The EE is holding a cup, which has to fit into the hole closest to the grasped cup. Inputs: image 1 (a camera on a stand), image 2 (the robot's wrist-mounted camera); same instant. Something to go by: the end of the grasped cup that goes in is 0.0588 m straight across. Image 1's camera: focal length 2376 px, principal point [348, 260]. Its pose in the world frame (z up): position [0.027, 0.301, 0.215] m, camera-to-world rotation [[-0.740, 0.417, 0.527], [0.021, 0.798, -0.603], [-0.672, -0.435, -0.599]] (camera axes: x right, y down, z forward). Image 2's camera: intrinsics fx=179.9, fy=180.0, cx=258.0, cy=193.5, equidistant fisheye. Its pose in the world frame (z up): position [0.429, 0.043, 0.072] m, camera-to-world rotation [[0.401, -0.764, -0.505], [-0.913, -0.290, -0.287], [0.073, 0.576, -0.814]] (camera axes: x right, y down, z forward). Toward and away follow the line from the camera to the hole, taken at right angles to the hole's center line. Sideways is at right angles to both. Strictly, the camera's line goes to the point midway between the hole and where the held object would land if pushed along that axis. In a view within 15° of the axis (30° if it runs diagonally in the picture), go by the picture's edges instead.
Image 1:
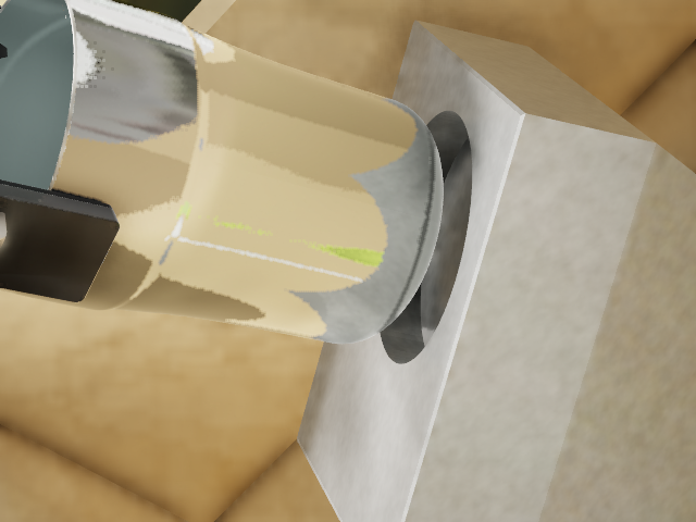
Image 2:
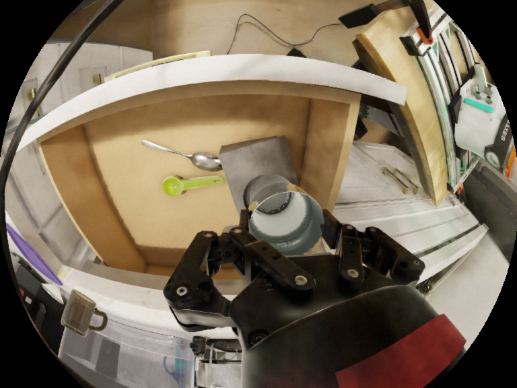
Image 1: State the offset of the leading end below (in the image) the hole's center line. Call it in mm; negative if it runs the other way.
0
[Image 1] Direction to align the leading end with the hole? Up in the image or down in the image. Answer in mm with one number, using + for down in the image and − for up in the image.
0
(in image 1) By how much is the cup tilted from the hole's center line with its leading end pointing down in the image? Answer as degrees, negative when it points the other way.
2.2
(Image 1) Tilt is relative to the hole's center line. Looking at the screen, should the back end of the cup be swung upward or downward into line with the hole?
downward
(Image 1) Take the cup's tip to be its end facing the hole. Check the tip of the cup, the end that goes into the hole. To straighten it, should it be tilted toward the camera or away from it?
Toward the camera
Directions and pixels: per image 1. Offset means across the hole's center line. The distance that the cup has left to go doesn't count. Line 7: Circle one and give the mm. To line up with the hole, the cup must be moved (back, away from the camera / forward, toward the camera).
Forward, toward the camera, 8 mm
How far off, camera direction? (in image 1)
8 mm too far from the camera.
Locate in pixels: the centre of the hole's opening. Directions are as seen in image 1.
[422, 236]
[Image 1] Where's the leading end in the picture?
[386, 227]
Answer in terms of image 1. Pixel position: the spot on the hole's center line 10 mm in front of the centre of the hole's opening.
[382, 228]
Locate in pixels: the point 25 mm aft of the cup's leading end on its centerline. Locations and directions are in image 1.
[295, 204]
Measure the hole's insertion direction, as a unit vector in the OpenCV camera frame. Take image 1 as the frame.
[0.94, 0.19, 0.28]
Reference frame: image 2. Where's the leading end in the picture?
[271, 194]
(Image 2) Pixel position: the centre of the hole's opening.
[264, 196]
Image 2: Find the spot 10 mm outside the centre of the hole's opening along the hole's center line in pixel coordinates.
[266, 198]
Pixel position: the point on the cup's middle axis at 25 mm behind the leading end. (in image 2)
[274, 200]
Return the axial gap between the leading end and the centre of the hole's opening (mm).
7
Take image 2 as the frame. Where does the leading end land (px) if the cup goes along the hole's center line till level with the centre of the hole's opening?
[269, 193]
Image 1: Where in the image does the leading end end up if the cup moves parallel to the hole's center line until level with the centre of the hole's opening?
[412, 233]
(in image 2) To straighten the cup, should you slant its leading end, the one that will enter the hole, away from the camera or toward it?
toward
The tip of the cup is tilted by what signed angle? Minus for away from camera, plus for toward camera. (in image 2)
-4.6°
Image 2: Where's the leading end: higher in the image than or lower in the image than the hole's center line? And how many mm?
7 mm higher
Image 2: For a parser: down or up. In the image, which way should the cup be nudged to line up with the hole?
down
